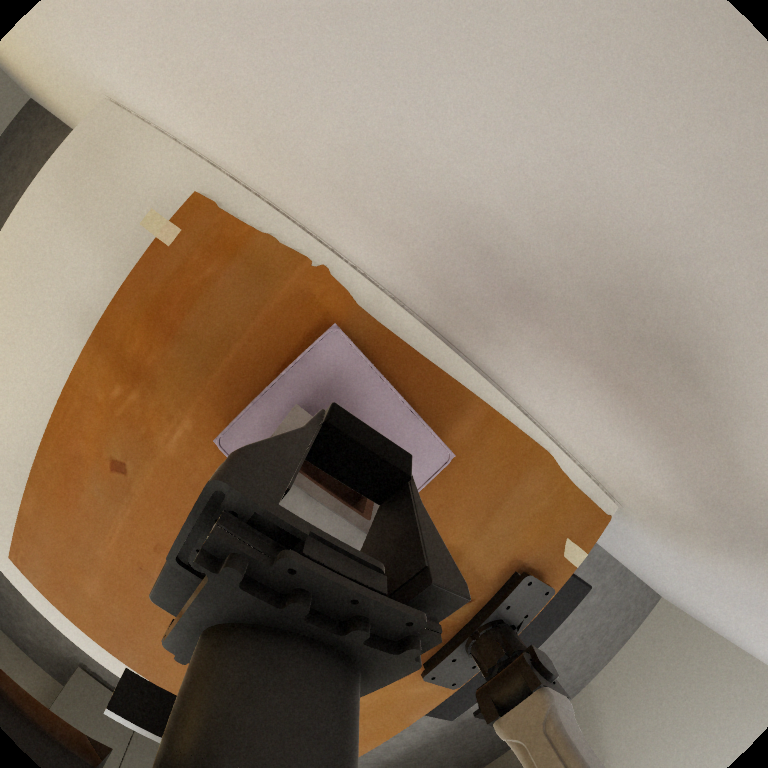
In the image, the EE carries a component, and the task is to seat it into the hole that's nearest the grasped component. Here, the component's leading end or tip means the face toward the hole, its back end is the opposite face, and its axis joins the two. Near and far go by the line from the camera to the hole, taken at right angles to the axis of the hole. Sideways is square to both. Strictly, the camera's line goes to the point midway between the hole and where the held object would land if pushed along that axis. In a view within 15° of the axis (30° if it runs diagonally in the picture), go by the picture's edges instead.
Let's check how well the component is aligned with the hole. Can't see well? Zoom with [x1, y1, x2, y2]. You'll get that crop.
[210, 410, 420, 620]
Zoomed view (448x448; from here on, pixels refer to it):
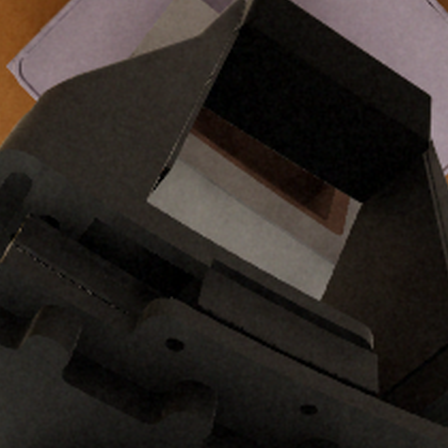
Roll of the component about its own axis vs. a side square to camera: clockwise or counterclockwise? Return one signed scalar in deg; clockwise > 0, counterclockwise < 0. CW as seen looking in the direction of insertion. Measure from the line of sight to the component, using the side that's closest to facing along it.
-19
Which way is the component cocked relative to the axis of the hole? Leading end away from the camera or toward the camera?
Away
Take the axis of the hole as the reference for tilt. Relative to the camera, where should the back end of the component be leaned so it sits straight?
Away from the camera
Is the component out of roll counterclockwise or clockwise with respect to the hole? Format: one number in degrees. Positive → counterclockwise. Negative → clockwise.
4
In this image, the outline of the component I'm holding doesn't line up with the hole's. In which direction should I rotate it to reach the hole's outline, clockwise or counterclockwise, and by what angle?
Clockwise, 4°.
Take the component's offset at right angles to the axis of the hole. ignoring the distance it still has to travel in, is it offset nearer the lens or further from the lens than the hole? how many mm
nearer the lens, 23.8 mm
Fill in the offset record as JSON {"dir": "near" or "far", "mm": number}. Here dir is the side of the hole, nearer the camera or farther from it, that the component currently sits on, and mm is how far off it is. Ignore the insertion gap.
{"dir": "near", "mm": 23.8}
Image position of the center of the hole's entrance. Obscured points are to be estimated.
(261, 146)
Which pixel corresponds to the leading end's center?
(284, 128)
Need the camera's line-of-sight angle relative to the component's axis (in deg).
51 degrees
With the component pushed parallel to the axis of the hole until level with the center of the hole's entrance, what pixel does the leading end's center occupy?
(224, 187)
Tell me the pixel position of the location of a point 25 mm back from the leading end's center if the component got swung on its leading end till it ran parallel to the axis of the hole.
(348, 64)
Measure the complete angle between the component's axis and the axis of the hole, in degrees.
3 degrees
